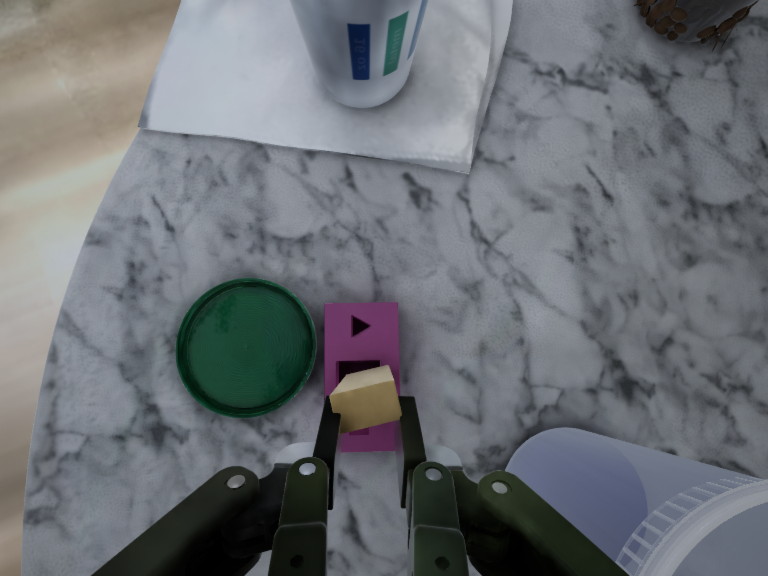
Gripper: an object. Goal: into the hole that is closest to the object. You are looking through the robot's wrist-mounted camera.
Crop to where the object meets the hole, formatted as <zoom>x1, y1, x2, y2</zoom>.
<zoom>290, 290, 420, 420</zoom>
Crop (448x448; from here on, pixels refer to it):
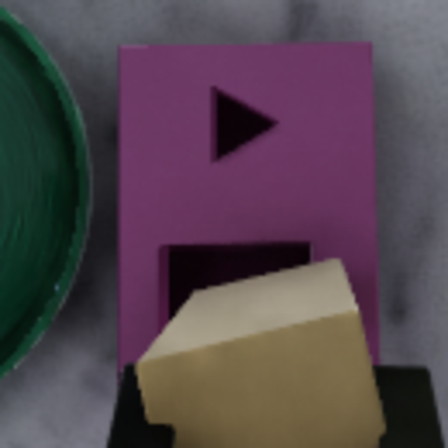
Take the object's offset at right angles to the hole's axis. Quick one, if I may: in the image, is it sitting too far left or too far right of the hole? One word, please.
right
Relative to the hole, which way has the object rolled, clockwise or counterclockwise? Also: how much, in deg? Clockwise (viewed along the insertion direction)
12° counterclockwise
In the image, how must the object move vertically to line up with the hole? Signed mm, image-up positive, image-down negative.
+4 mm
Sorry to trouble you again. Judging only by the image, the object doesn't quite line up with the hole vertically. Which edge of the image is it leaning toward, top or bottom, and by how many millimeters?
Bottom, 4 mm
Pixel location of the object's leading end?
(276, 318)
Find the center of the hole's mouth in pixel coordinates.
(235, 291)
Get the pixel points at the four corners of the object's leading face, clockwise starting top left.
(192, 291), (339, 256), (360, 345), (211, 380)
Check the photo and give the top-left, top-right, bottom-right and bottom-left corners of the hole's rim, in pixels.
(157, 244), (313, 241), (314, 337), (157, 341)
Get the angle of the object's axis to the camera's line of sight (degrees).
7
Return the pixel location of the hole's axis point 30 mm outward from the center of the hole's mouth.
(228, 311)
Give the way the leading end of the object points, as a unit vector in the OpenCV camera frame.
[-0.02, 0.13, 0.99]
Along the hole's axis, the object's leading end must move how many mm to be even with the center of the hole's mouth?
Can't tell exactly when looking along the axis: about 0 to 19 mm. A side view would help.
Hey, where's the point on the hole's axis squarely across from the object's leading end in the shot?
(235, 292)
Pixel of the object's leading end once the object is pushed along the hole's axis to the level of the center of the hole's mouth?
(276, 316)
